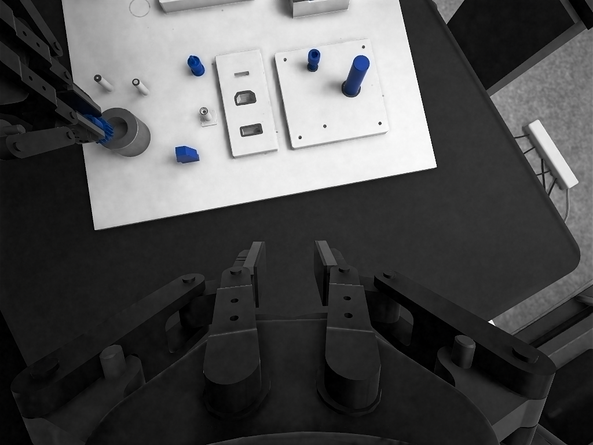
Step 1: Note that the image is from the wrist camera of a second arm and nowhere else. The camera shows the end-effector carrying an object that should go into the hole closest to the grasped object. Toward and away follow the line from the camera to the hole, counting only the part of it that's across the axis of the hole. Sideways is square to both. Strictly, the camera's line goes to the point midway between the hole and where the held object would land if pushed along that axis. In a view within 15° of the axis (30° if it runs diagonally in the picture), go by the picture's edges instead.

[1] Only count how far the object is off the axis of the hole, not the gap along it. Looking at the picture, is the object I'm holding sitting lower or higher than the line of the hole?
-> lower

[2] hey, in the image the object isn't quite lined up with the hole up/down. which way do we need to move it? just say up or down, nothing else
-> up

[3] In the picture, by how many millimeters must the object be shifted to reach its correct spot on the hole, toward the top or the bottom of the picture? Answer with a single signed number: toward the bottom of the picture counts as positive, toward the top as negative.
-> -11.3 mm
